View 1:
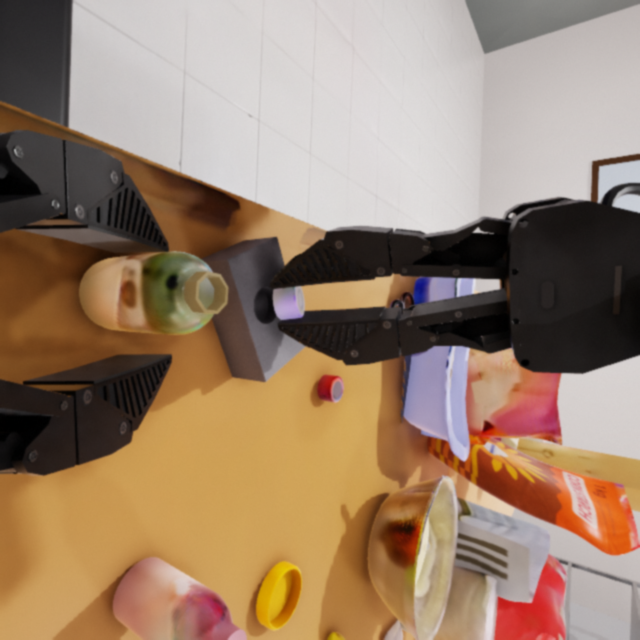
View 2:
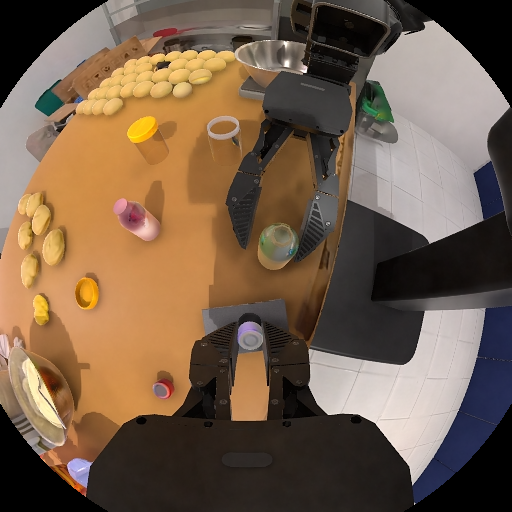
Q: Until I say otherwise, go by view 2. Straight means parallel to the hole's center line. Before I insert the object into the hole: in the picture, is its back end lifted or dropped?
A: Dropped

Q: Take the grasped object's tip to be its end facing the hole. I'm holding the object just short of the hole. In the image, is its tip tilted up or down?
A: Up

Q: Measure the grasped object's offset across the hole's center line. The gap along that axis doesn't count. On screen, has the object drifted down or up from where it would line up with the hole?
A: Down

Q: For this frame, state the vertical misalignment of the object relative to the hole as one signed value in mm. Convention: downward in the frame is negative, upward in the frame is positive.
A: -5.9 mm

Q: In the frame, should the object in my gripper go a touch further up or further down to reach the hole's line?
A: up
